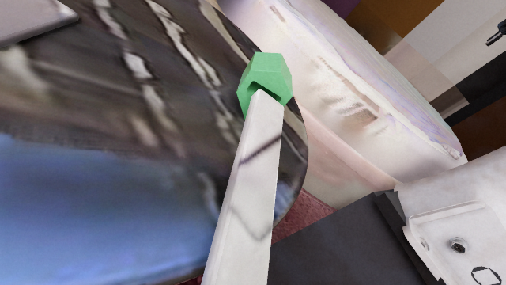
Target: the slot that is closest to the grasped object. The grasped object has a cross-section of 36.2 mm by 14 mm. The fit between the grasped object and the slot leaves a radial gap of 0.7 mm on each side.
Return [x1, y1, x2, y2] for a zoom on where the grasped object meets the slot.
[220, 40, 370, 190]
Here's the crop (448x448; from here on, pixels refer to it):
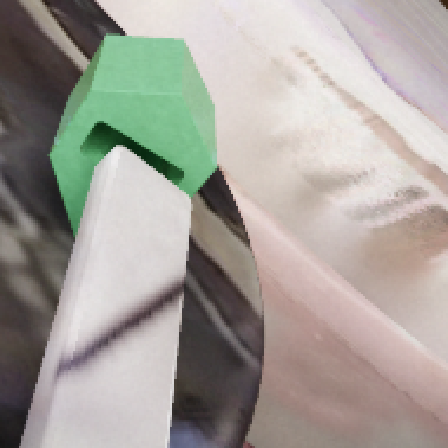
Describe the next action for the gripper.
Swing the grasped object's back end 2° to the right and 6° toward the viewer, pivoting on its leading end. Twist it 8° anticlockwise, as seen from its back end. Shift the grasped object 5.5 mm to the left and 4.0 mm toward the viewer. Then push it straight in.
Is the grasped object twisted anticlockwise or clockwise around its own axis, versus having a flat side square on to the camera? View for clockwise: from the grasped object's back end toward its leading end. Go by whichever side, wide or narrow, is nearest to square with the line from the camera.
clockwise
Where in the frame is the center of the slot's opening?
(132, 162)
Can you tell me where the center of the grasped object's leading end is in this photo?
(145, 180)
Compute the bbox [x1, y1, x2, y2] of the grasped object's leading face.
[100, 143, 190, 214]
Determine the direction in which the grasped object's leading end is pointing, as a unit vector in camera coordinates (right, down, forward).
[0.16, -0.73, 0.67]
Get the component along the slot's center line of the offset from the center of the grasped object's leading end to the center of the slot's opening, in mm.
4.5
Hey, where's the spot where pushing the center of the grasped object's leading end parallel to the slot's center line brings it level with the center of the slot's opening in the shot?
(145, 174)
